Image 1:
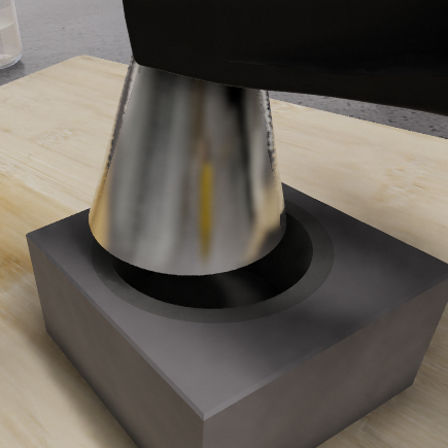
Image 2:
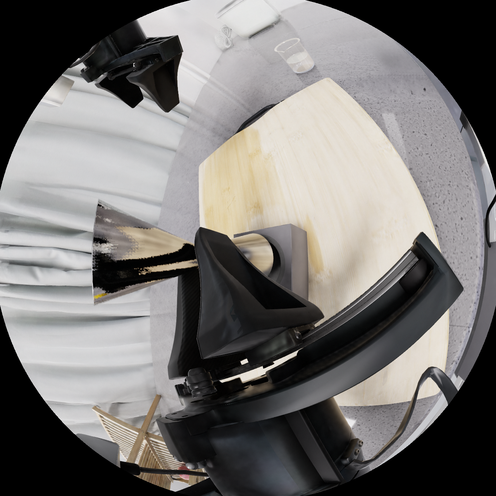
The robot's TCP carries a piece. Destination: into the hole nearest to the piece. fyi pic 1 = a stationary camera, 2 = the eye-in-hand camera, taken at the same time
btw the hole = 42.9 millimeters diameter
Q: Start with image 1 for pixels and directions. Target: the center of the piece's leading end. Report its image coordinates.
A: (184, 214)
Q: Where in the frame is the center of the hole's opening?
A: (206, 243)
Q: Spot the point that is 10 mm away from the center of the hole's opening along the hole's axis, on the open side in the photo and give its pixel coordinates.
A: (208, 203)
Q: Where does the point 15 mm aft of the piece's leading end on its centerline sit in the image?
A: (188, 150)
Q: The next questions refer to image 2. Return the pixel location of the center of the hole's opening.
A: (258, 264)
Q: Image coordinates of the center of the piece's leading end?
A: (251, 258)
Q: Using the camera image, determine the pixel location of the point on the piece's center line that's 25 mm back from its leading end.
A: (229, 258)
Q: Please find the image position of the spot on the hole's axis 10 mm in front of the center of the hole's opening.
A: (250, 264)
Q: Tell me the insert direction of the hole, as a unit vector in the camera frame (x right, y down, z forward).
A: [0.65, 0.11, 0.75]
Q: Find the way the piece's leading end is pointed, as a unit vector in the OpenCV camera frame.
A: [0.63, 0.06, 0.77]
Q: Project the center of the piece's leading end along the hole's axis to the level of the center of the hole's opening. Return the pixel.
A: (256, 259)
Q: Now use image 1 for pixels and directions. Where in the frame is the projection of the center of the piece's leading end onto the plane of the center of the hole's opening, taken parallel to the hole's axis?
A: (184, 237)
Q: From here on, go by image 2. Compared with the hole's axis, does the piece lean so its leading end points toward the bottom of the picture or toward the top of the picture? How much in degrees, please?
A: up, 2.6°
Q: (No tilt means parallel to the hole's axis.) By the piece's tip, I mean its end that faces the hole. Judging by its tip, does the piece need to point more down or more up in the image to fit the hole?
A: down
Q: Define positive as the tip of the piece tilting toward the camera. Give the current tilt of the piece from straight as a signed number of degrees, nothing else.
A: -1.6
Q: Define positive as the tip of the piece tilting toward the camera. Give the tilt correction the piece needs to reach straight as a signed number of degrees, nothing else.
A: 1.6
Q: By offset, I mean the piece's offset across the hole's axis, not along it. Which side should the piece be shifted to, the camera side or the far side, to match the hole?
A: The camera side, 3 mm.
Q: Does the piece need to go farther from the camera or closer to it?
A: Closer to the camera, by 3 mm.
